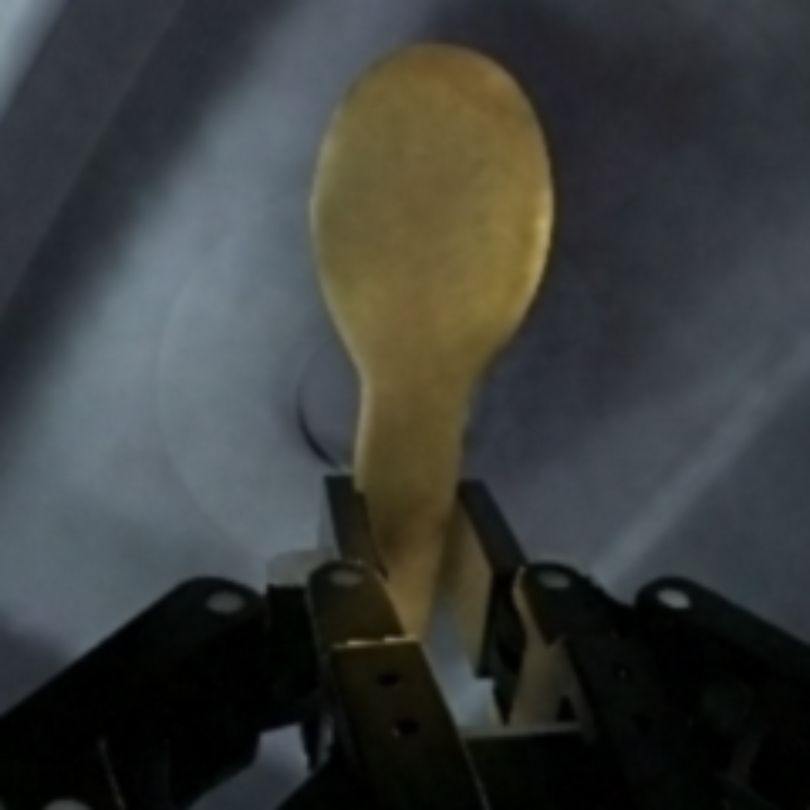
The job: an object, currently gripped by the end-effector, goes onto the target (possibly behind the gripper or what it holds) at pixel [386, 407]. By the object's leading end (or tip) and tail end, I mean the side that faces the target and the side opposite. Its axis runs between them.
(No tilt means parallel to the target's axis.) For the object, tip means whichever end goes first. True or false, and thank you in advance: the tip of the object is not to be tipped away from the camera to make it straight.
True
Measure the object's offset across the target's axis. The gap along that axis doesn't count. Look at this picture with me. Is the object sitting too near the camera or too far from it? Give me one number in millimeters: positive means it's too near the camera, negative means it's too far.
-7 mm
